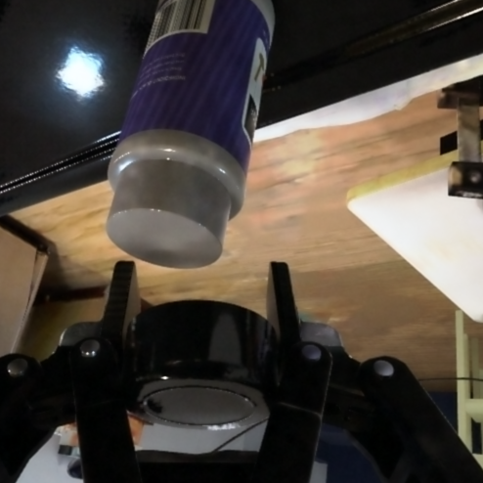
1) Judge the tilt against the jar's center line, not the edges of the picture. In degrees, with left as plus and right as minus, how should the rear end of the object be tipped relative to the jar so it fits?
+7°
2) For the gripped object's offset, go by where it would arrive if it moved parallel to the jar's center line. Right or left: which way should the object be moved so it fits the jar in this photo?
left
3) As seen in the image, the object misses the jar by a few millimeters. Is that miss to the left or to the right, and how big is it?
To the right, 17.7 mm
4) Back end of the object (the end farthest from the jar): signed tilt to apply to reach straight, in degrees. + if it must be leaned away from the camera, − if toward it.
11°
